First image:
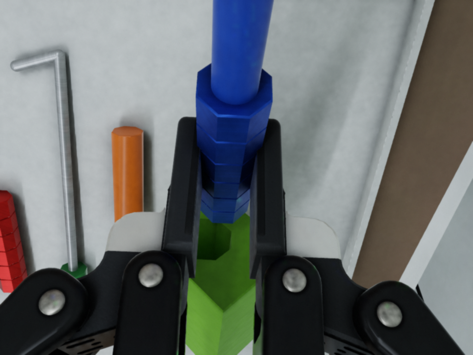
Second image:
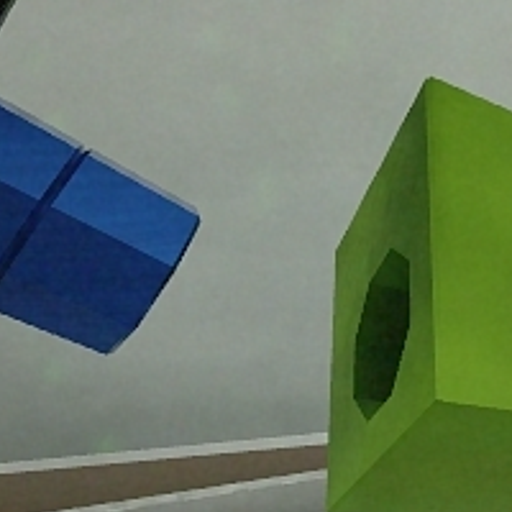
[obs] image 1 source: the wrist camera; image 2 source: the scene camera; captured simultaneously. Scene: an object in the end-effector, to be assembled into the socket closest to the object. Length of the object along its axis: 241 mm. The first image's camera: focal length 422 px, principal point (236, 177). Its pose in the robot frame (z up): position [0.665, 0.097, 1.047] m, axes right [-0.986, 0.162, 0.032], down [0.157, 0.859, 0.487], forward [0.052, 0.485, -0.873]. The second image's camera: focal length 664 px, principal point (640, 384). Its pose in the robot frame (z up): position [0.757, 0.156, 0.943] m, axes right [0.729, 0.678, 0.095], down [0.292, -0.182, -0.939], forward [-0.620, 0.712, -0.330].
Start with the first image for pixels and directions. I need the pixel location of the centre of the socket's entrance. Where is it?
(206, 238)
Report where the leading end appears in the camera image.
(223, 201)
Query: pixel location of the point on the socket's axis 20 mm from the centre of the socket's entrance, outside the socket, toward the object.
(208, 201)
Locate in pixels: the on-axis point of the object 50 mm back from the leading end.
(232, 113)
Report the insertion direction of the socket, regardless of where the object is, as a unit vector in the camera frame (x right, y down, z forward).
[-0.09, 0.72, 0.69]
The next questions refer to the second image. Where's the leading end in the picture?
(157, 280)
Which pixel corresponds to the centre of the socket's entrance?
(379, 333)
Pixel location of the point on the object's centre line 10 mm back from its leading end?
(35, 222)
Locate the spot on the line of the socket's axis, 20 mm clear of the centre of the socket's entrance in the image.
(165, 294)
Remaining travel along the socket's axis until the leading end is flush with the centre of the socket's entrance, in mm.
21 mm
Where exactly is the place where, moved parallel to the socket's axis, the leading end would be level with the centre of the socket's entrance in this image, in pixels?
(369, 321)
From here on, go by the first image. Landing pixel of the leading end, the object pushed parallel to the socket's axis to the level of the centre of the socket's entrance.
(219, 239)
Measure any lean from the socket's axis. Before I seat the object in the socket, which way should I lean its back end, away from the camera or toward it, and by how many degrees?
Away from the camera, by 18.9 degrees.
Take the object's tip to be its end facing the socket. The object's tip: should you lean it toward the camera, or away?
toward
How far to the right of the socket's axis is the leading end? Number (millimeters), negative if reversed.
5
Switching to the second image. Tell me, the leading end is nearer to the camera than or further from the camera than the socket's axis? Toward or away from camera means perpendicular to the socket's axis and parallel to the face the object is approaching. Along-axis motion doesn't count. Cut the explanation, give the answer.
Further
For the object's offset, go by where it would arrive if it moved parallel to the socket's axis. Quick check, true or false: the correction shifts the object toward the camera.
True
